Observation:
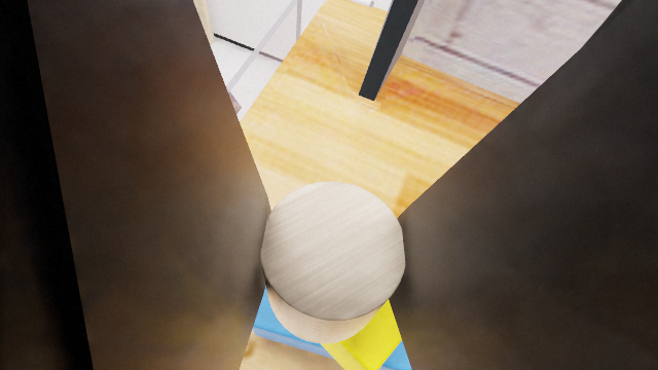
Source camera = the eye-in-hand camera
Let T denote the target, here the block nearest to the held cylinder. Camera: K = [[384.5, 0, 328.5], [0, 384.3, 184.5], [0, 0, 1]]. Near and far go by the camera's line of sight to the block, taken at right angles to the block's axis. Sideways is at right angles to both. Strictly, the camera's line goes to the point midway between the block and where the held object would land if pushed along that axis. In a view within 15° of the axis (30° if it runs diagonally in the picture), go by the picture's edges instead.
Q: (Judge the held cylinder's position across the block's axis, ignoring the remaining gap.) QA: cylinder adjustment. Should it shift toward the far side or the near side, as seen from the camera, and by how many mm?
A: Far side, 6.6 mm
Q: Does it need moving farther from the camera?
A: Yes.
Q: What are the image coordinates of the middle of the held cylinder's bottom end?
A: [324, 283]
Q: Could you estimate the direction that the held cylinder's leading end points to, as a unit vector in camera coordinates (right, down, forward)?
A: [-0.08, 0.51, 0.86]
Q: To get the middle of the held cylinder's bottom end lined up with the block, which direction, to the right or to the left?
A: Right
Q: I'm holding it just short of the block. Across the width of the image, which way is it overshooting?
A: To the left.
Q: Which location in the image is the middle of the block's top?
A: [365, 289]
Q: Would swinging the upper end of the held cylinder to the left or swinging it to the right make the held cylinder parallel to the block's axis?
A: Right
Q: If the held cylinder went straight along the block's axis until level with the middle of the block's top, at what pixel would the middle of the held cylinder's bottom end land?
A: [322, 289]
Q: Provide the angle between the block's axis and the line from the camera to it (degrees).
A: 17.7
